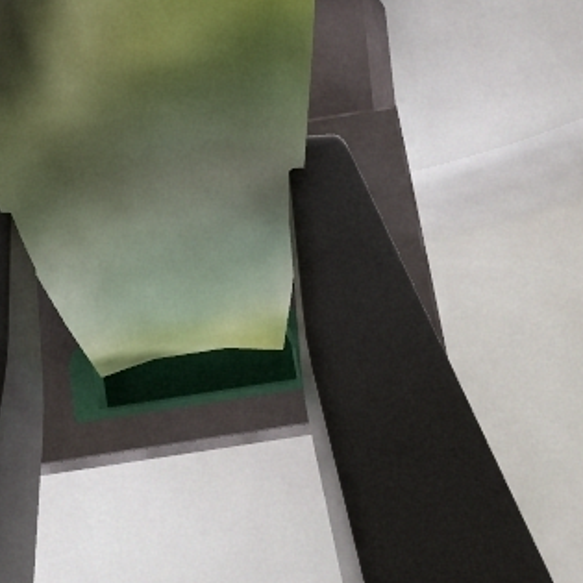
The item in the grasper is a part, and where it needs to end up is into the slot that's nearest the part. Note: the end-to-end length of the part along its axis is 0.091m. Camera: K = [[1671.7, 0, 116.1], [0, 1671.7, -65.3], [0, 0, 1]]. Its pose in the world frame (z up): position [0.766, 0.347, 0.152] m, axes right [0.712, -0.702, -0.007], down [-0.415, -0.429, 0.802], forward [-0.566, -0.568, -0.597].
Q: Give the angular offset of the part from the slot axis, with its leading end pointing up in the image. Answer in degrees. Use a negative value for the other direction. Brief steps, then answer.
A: Leading end at (188, 339)
50 mm back along its center line: (146, 132)
If it were straight, that would be at (155, 269)
The difference has a component of 139.6 px up in the image
At about 14.61 px/mm, that's 139.6 / 14.61 = 9.6 mm
Its rear end leans asin(9.6 / 50) = 11° that way, so its leading end points down in the image
Answer: -11
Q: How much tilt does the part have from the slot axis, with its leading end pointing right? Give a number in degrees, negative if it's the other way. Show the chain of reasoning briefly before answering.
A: Leading end at (188, 339)
50 mm back along its center line: (146, 132)
If it were straight, that would be at (155, 269)
The difference has a component of 8.5 px left
At about 14.62 px/mm, that's 8.5 / 14.62 = 0.6 mm
Its rear end leans asin(0.6 / 50) = 1° that way, so its leading end points right
Answer: 1
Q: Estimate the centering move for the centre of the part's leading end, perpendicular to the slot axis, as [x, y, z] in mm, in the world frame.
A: [-0.1, 0.1, 0.0]
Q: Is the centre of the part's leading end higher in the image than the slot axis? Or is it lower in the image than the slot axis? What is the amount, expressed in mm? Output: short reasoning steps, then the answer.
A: Leading end at (188, 339), slot at (192, 350)
Gap along the axis ≈ 12.2 mm
Pushed straight in, it lands at (193, 350)
Its miss has a component of 0.5 px up in the image
Scale that way ≈ 10.05 px/mm
Offset = 0.5 / 10.05 = 0.0 mm
Answer: 0.0 mm
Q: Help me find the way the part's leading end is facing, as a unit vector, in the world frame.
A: [-0.63, -0.77, -0.12]
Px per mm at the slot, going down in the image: 10.0
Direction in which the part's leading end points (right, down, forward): [0.10, 0.50, 0.86]
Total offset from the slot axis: 0.1 mm
